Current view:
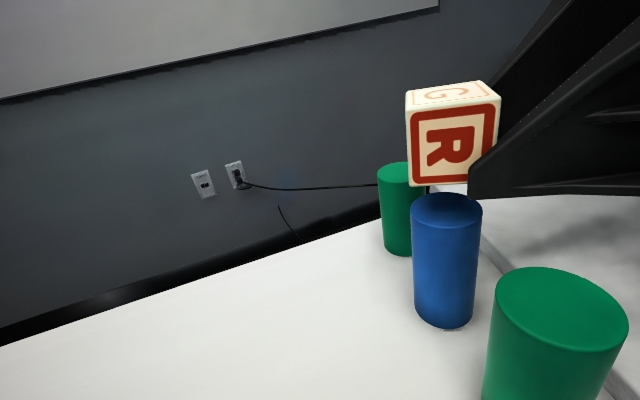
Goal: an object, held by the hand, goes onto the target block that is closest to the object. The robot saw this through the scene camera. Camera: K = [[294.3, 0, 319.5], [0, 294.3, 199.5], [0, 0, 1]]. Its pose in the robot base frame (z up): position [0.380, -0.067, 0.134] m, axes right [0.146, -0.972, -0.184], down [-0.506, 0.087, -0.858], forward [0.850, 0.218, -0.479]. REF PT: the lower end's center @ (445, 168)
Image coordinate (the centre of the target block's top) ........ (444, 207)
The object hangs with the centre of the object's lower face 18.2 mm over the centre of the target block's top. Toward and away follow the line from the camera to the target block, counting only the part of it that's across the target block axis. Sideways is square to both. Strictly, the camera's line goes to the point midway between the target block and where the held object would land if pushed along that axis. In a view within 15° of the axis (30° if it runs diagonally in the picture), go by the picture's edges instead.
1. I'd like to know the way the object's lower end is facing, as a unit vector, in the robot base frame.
[-0.01, -0.01, -1.00]
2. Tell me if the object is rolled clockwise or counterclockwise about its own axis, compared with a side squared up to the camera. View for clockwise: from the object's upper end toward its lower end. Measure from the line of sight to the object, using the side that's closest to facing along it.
counterclockwise
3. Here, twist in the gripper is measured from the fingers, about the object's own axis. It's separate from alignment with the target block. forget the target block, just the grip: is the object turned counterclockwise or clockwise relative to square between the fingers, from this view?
clockwise
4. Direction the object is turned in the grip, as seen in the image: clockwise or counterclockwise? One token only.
clockwise
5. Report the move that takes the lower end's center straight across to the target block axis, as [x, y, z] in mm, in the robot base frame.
[0.1, -0.3, 0.0]
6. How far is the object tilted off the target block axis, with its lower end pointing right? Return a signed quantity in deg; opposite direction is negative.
1
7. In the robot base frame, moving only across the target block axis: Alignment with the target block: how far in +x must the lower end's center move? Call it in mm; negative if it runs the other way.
0
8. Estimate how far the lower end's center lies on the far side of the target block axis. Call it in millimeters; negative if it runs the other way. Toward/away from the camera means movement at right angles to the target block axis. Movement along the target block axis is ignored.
0
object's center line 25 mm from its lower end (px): (445, 104)
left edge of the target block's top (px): (409, 206)
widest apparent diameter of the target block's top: 73 px
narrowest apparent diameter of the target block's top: 36 px
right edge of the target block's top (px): (483, 208)
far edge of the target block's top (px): (445, 191)
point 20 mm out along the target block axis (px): (445, 164)
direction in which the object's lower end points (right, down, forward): [0.19, 0.86, 0.47]
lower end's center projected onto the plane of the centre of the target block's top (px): (444, 207)
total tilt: 1 deg
